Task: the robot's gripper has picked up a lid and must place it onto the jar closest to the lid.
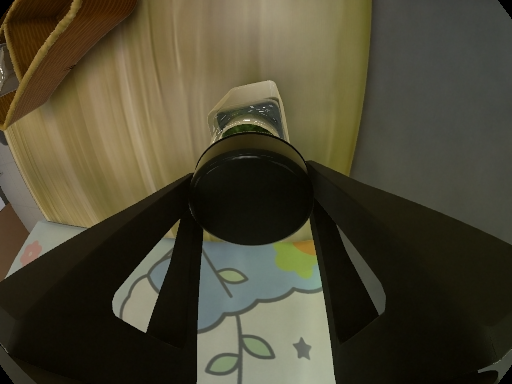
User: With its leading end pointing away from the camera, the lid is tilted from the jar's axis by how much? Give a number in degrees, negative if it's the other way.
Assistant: -2

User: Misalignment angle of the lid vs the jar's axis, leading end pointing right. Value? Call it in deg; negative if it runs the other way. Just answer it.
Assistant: -3

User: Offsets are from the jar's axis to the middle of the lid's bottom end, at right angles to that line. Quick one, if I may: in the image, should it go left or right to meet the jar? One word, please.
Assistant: left

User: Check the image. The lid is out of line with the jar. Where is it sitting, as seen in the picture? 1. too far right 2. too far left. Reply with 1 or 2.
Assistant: 1

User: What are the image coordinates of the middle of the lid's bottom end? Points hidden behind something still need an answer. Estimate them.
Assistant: (251, 185)

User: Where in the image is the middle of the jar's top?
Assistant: (247, 156)

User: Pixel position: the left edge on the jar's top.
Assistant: (207, 151)

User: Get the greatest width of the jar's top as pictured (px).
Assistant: 80

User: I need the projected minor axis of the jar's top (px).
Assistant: 70

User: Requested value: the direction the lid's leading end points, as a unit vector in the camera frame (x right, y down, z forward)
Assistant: [0.00, -0.63, 0.78]

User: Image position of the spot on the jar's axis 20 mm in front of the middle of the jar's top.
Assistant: (242, 180)

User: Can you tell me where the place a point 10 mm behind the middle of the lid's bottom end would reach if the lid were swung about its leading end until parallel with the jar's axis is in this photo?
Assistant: (249, 202)

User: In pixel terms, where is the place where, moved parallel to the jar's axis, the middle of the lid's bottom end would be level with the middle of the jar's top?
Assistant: (254, 156)

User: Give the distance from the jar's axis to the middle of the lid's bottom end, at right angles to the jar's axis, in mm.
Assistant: 3.6
